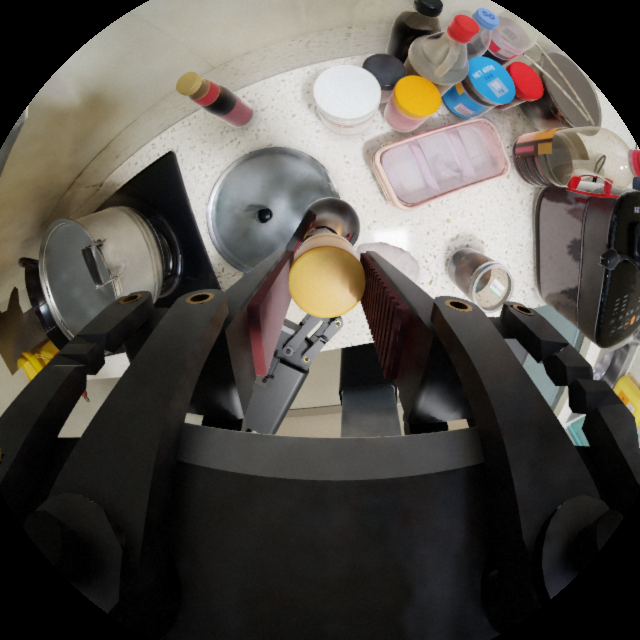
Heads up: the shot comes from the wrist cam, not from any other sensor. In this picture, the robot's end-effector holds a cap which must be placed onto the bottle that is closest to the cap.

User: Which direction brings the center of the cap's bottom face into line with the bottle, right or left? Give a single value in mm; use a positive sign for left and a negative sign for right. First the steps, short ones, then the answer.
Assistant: Leading end at (326, 261), bottle at (318, 252)
Gap along the axis ≈ 40.4 mm
Pushed straight on, it lands at (330, 247)
Its miss has a component of 12.8 px right
Scale that way ≈ 1.43 px/mm
Offset = 12.8 / 1.43 = 9.0 mm
Final answer: 9.0
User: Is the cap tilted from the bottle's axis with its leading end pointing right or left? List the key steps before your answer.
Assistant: Leading end at (326, 261)
30 mm back along its center line: (326, 283)
If it were straight, that would be at (321, 279)
The difference has a component of 5.3 px right
At about 2.32 px/mm, that's 5.3 / 2.32 = 2.3 mm
Its rear end leans asin(2.3 / 30) = 4° that way, so its leading end points left
Final answer: Left
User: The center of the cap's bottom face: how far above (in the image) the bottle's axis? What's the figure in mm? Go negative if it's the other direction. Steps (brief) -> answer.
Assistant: Leading end at (326, 261), bottle at (318, 252)
Gap along the axis ≈ 40.4 mm
Pushed straight on, it lands at (330, 247)
Its miss has a component of 5.7 px up in the image
Scale that way ≈ 1.39 px/mm
Offset = 5.7 / 1.39 = 4.1 mm
Final answer: 4.1
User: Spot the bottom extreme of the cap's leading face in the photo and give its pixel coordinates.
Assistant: (326, 289)
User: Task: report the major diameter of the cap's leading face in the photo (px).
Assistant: 61
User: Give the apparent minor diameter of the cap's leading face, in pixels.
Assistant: 57
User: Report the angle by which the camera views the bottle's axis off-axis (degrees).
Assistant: 14
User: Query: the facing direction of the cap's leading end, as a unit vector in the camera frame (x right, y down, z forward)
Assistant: [0.02, -0.51, 0.86]
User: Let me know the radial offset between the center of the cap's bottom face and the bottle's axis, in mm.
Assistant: 9.8
